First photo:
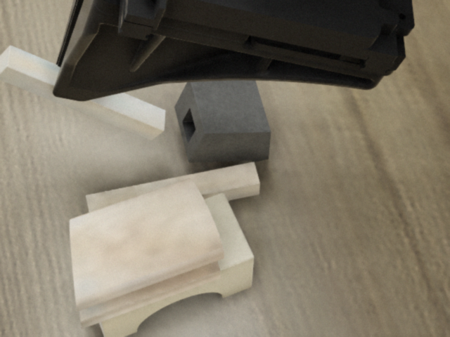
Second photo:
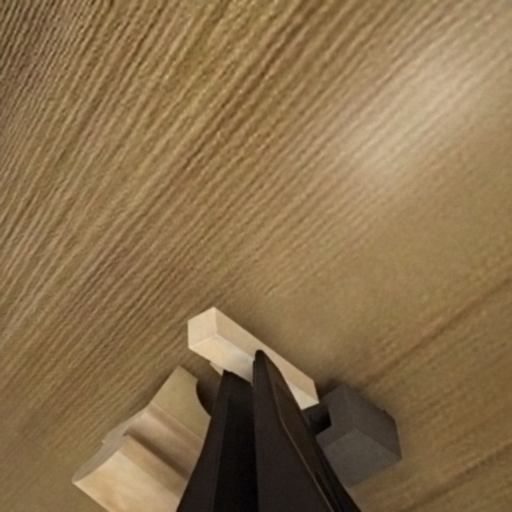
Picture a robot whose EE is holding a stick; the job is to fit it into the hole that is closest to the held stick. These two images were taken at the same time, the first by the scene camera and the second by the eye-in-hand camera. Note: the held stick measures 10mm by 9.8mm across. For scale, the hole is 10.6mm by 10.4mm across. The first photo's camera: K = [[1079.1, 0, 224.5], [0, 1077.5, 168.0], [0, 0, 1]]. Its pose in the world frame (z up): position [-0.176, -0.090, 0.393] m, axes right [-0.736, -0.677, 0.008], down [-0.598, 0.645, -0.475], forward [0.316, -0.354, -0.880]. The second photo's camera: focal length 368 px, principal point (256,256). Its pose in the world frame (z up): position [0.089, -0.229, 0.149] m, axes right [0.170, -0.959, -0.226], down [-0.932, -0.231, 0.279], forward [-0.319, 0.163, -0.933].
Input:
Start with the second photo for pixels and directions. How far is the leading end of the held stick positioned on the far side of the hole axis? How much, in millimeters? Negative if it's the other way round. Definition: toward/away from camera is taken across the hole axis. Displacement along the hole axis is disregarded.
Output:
2

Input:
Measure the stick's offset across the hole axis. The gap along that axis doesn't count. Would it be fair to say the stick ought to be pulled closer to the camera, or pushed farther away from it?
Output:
pulled

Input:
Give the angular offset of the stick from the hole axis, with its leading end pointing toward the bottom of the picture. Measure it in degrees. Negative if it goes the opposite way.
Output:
0

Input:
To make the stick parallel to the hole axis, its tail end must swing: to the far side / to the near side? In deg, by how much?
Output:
23° to the far side

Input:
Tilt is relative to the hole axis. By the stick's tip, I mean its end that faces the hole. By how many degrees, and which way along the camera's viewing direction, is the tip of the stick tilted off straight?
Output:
23° away from the camera

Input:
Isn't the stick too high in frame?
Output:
Yes

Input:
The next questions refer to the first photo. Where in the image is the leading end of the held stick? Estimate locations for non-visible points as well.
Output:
(158,125)

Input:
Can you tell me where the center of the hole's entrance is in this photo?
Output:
(188,125)

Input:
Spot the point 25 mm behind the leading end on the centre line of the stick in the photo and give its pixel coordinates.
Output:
(105,103)

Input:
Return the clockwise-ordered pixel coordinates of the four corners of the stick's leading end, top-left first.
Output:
(152,120), (166,110), (164,130), (151,141)

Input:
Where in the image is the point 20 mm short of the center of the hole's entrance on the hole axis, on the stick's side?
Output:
(141,126)

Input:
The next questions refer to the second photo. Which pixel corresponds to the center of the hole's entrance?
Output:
(319,420)

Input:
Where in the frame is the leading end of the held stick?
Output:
(305,395)

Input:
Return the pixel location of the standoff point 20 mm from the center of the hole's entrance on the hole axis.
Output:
(285,398)

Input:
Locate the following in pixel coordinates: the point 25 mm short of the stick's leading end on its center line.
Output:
(276,376)

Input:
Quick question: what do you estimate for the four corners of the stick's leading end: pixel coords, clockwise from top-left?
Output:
(292,388), (313,379), (319,403), (297,411)

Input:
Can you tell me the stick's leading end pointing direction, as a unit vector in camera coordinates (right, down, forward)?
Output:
[0.52, 0.54, 0.67]

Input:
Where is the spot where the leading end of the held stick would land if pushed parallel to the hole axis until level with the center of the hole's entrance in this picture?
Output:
(323,407)

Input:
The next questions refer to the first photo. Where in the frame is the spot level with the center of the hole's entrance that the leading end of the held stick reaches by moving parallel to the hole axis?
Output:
(183,125)

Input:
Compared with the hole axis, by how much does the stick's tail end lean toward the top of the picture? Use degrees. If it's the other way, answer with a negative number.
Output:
21

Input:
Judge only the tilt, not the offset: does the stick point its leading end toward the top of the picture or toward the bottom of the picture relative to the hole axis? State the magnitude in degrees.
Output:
21° down
